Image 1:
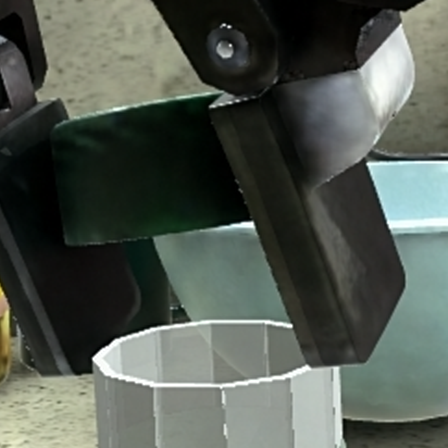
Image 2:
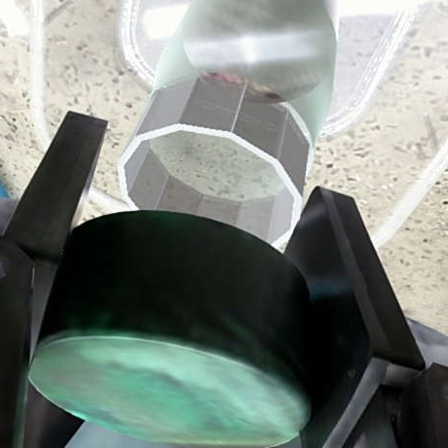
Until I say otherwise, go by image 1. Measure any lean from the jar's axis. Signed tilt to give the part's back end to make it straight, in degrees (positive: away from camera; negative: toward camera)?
-6°
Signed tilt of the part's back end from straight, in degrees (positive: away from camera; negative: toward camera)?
+6°
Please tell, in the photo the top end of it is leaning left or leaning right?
left
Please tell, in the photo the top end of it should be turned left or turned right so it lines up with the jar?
right
